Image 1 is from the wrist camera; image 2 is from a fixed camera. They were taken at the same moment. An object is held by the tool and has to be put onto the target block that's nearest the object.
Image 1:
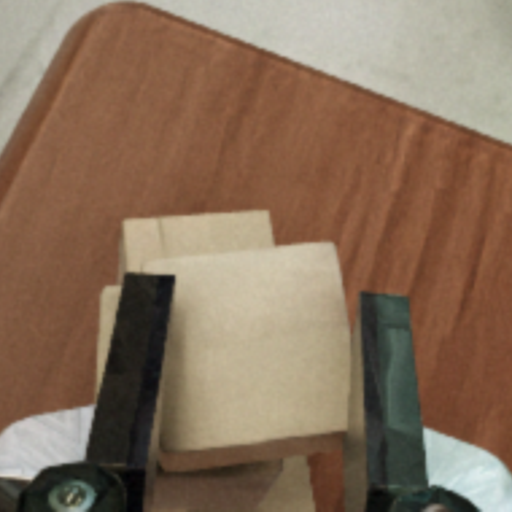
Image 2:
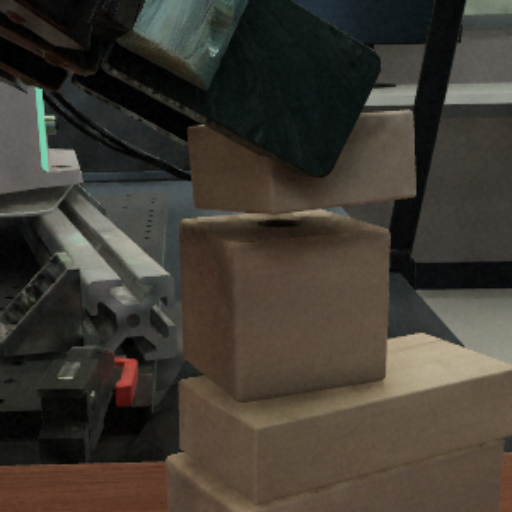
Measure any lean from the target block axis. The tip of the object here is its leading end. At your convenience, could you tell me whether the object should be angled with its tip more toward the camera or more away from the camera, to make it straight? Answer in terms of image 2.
Away
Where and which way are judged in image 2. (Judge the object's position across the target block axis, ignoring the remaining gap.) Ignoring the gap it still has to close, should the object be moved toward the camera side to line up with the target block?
No
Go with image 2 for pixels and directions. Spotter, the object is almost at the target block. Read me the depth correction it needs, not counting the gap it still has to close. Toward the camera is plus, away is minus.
-7 mm
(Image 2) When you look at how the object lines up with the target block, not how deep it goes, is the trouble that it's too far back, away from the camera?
No
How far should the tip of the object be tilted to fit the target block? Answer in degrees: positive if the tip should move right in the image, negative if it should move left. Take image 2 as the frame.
-3°
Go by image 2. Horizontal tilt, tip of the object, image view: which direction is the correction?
Left
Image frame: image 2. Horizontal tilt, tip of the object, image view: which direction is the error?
Right
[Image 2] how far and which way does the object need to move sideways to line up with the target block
4 mm left
